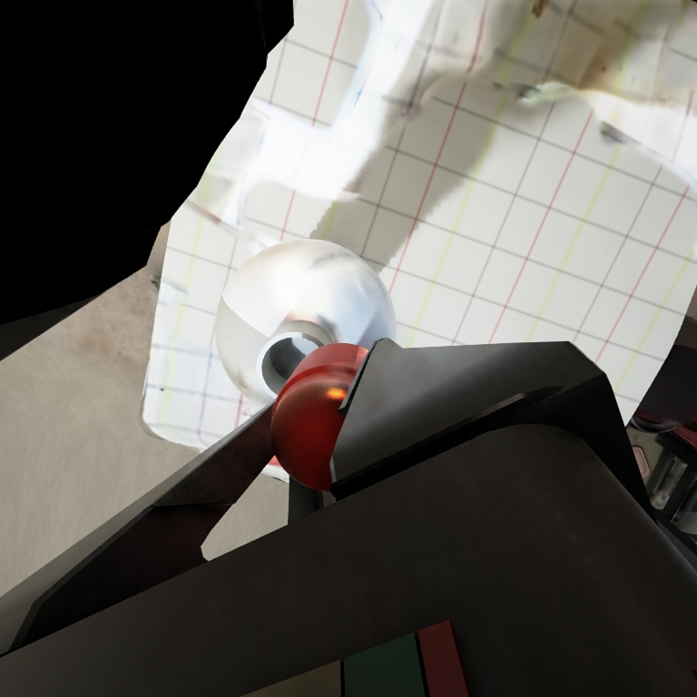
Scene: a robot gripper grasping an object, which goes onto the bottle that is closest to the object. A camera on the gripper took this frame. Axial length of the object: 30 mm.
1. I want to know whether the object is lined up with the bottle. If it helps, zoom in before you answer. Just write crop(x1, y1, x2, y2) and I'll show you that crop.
crop(90, 200, 420, 530)
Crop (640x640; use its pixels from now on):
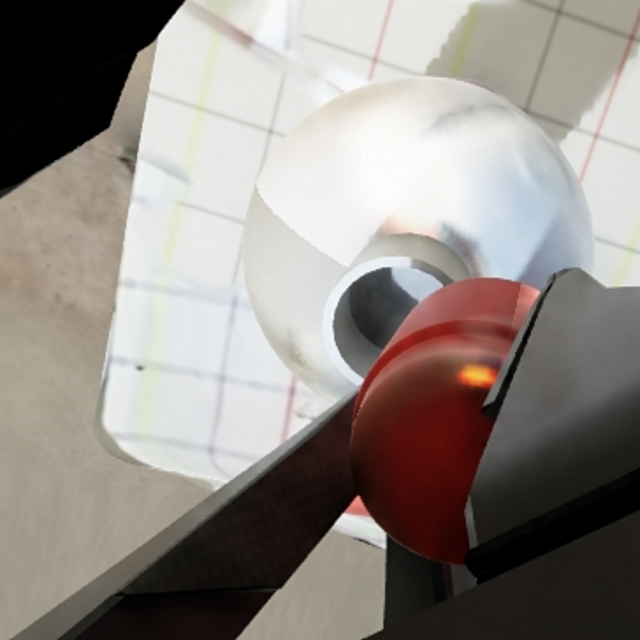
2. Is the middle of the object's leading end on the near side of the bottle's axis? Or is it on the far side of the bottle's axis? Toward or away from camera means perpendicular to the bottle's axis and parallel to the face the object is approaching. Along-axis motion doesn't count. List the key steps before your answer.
Leading end at (490, 369), bottle at (397, 328)
Gap along the axis ≈ 6.3 mm
Pushed straight on, it lands at (490, 353)
Its miss has a component of 10.5 px to the far side
Scale that way ≈ 6.28 px/mm
Offset = 10.5 / 6.28 = 1.7 mm
Final answer: far side
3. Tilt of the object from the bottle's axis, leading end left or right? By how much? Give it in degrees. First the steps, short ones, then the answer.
Leading end at (490, 369)
30 mm back along its center line: (462, 470)
If it were straight, that would be at (491, 476)
The difference has a component of 29.1 px left
At about 9.43 px/mm, that's 29.1 / 9.43 = 3.1 mm
Its tail end leans asin(3.1 / 30) = 6° that way, so its leading end points right
Final answer: 6 deg right
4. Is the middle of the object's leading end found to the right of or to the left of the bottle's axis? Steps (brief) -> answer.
Leading end at (490, 369), bottle at (397, 328)
Gap along the axis ≈ 6.3 mm
Pushed straight on, it lands at (490, 353)
Its miss has a component of 95.6 px right
Scale that way ≈ 6.69 px/mm
Offset = 95.6 / 6.69 = 14.3 mm
Final answer: right
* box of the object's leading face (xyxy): [394, 274, 589, 458]
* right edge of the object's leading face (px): (587, 388)
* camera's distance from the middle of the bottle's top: 11.7 cm
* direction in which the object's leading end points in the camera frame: [0.09, -0.26, 0.96]
